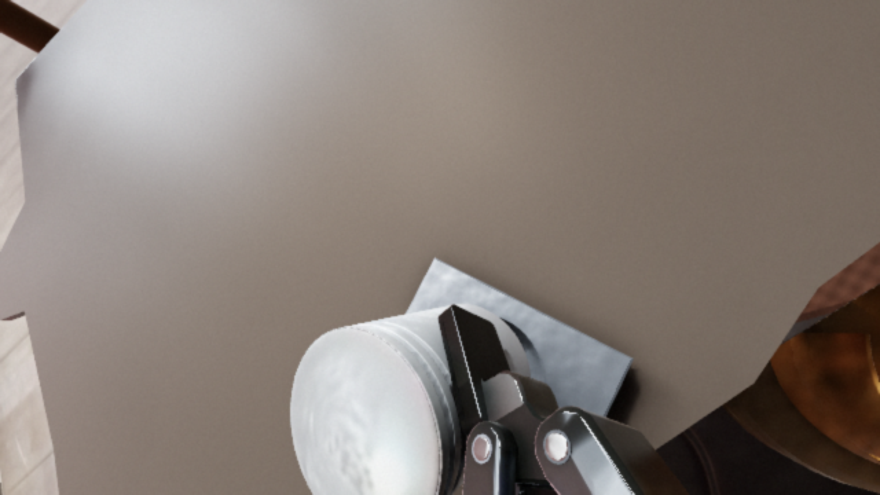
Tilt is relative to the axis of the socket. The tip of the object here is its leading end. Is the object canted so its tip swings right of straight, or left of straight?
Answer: Right
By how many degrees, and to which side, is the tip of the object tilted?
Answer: 15° to the right
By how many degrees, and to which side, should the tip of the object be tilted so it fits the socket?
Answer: 15° to the left
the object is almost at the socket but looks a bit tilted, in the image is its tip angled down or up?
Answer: its tip is angled up.
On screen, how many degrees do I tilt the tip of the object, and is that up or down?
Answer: 9°, down
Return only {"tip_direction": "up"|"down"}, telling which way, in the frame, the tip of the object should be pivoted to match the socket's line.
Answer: {"tip_direction": "down"}
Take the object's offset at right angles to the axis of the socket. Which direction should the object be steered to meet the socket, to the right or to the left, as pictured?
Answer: It should be steered to the right.
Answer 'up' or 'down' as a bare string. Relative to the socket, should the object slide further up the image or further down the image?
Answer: down
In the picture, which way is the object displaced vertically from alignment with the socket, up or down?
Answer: Up
